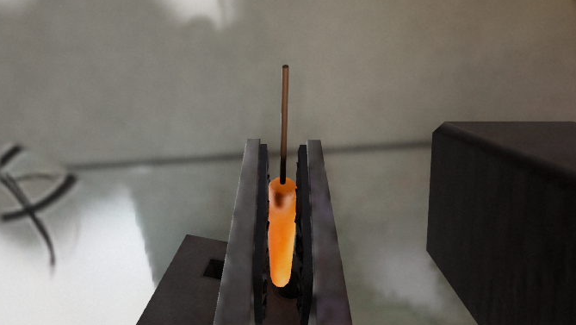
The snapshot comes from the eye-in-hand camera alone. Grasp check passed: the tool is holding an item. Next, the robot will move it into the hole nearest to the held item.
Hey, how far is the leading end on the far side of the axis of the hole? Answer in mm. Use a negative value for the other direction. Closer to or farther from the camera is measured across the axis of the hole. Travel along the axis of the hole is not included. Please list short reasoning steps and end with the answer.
Leading end at (280, 281), hole at (291, 284)
Gap along the axis ≈ 2.5 mm
Pushed straight in, it lands at (280, 285)
Its miss has a component of 0.1 px toward the camera
Scale that way ≈ 2.34 px/mm
Offset = 0.1 / 2.34 = 0.0 mm
Answer: 0.0
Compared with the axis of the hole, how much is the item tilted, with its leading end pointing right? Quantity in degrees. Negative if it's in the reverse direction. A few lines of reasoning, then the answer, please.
Leading end at (280, 281)
50 mm back along its center line: (283, 173)
If it were straight, that would be at (270, 177)
The difference has a component of 12.6 px right
At about 3.36 px/mm, that's 12.6 / 3.36 = 3.8 mm
Its tail end leans asin(3.8 / 50) = 4° that way, so its leading end points left
Answer: -4
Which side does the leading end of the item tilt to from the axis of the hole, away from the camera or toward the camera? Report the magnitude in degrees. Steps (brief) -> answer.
If it were straight, the item would be seen about 36° from end-on
It's seen about 38° from end-on
Its tail end leans 38 - 36 = 2° away from the camera, so its leading end points toward the camera
Answer: toward, 2 degrees
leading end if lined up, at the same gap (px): (291, 280)
